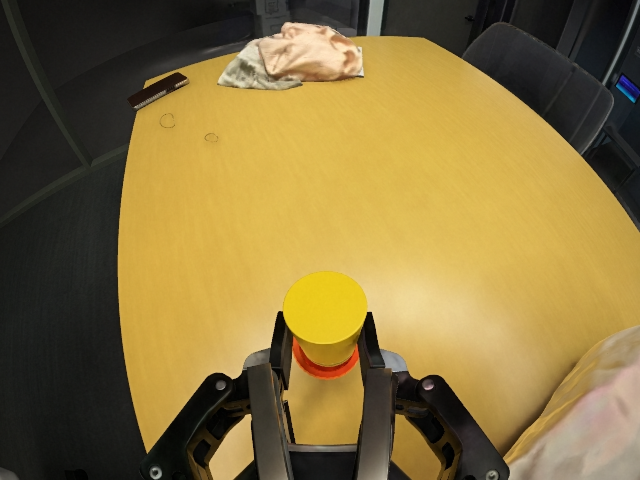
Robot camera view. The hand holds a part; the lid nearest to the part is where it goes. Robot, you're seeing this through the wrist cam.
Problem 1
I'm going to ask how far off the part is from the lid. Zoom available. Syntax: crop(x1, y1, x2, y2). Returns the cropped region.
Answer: crop(270, 280, 410, 420)
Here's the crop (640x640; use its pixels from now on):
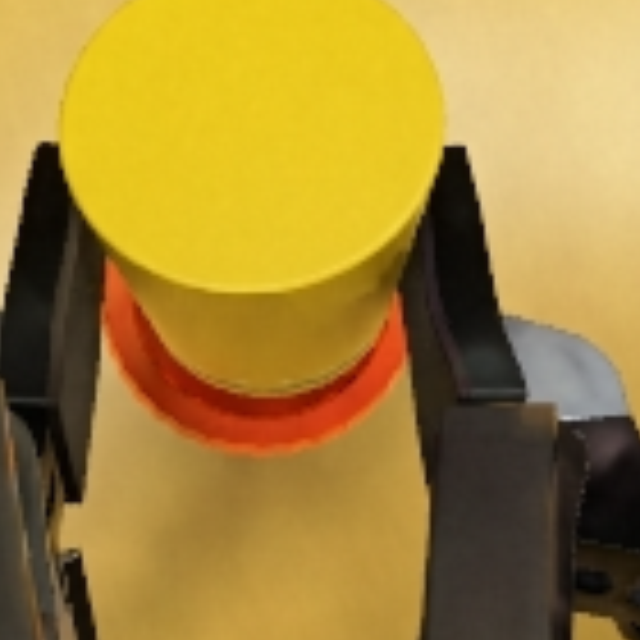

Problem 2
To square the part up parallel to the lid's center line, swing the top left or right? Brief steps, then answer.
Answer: Lower end at [270, 282]
30 mm back along its center line: [259, 189]
If it were straight, that would be at [281, 234]
The difference has a component of 21.5 px left
At about 8.42 px/mm, that's 21.5 / 8.42 = 2.6 mm
Its top leans asin(2.6 / 30) = 5° that way, so its lower end points right
So: Right

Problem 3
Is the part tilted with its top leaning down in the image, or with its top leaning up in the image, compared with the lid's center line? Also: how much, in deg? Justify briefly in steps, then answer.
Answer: Lower end at [270, 282]
30 mm back along its center line: [259, 189]
If it were straight, that would be at [281, 234]
The difference has a component of 45.4 px up in the image
At about 8.04 px/mm, that's 45.4 / 8.04 = 5.6 mm
Its top leans asin(5.6 / 30) = 11° that way, so its lower end points down in the image
So: 11 degrees up

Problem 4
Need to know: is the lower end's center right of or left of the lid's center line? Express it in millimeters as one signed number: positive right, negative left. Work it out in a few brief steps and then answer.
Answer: Lower end at [270, 282], lid at [261, 292]
Gap along the axis ≈ 15.7 mm
Pushed straight in, it lands at [265, 301]
Its miss has a component of 3.6 px right
Scale that way ≈ 6.59 px/mm
Offset = 3.6 / 6.59 = 0.5 mm
So: +0.5
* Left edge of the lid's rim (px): [132, 291]
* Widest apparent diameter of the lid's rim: 256 px
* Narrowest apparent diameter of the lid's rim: 241 px
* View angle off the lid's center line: 11 degrees
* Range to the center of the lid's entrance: 19.7 cm
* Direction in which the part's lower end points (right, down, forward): [0.07, 0.68, 0.73]
